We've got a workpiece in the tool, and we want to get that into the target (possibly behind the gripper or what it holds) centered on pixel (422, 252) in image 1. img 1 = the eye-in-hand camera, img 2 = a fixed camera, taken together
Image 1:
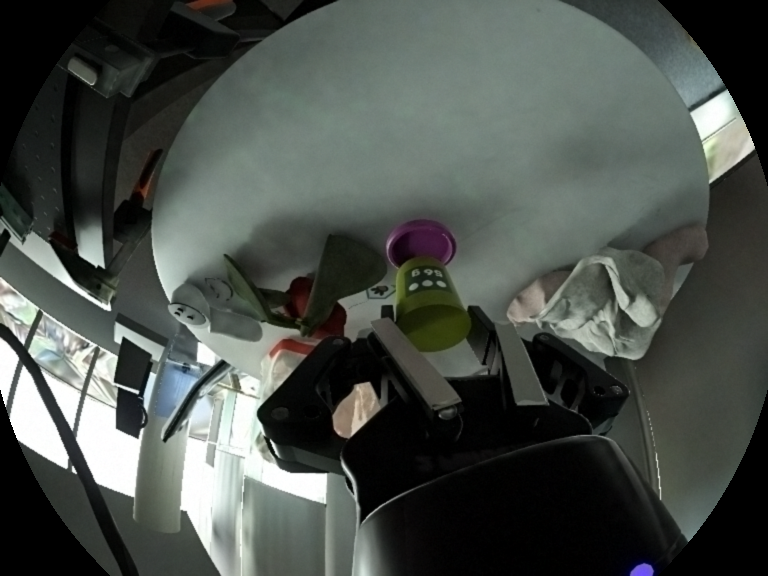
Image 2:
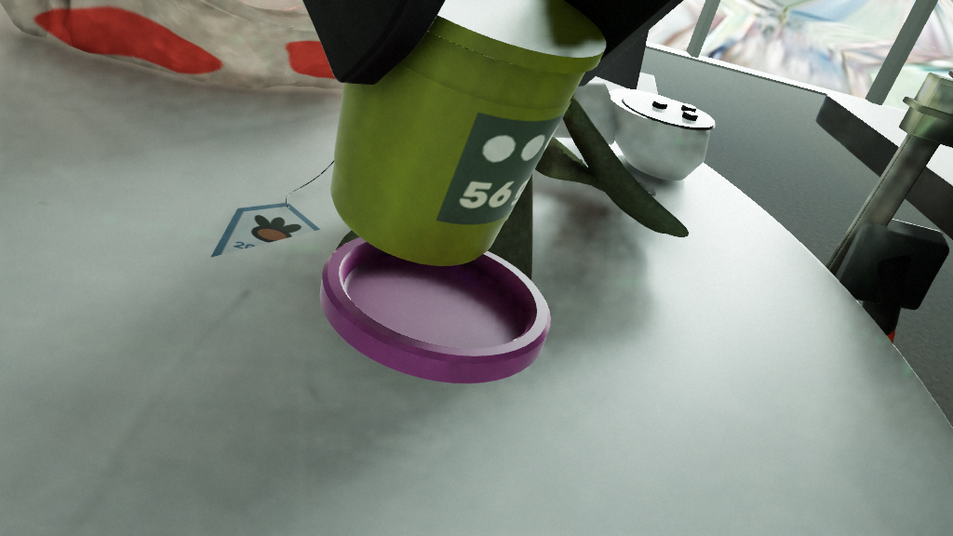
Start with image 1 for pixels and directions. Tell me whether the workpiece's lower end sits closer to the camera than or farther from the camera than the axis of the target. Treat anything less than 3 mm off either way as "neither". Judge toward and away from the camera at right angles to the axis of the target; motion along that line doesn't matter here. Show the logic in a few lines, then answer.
Image 1: leading end at [422, 276], target at [422, 252]
Image 2: leading end at [413, 212], target at [440, 286]
Let g be the gap along the axis, d the offset away from image 1's camera, and s the offset to the right in image 1
s ≈ -1.8 mm
In image 1 it looks 17.0 mm out along the axis: 0.72 g + 0.7 d = 17.0
In image 2 it looks -9.8 mm across the axis (right is positive): -0.84 d - 0.54 s = -9.8
Solving: g = 11.1 mm, d = 12.8 mm
=> farther
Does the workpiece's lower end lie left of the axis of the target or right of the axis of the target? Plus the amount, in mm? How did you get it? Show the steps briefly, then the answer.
Leading end at [422, 276], target at [422, 252]
Gap along the axis ≈ 11.3 mm
Pushed straight in, it lands at [420, 264]
Its miss has a component of 2.5 px left
Scale that way ≈ 1.37 px/mm
Offset = 2.5 / 1.37 = 1.8 mm
=> left, 1.8 mm
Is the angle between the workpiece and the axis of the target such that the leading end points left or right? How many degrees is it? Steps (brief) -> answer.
Leading end at [422, 276]
30 mm back along its center line: [426, 307]
If it were straight, that would be at [425, 311]
The difference has a component of 1.4 px right
At about 1.54 px/mm, that's 1.4 / 1.54 = 0.9 mm
Its tail end leans asin(0.9 / 30) = 2° that way, so its leading end points left
=> left, 2°
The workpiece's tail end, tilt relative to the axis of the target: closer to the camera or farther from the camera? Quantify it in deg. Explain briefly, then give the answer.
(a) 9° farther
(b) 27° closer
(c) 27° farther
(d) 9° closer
Leading end at [422, 276]
30 mm back along its center line: [426, 307]
If it were straight, that would be at [425, 311]
The difference has a component of 3.9 px closer to the camera
At about 0.82 px/mm, that's 3.9 / 0.82 = 4.8 mm
Its tail end leans asin(4.8 / 30) = 9° that way, so its leading end points farther from the camera
=> d
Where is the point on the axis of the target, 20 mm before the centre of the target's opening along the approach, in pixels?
[424, 273]
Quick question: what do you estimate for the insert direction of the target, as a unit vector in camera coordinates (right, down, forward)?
[0.01, -0.80, 0.60]
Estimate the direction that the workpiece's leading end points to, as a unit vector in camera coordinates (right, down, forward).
[0.00, -0.69, 0.72]
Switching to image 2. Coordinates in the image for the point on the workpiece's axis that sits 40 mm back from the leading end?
[475, 42]
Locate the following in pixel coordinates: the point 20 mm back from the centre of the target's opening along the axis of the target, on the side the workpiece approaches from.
[461, 204]
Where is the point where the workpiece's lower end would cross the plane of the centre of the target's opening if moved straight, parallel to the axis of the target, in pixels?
[403, 257]
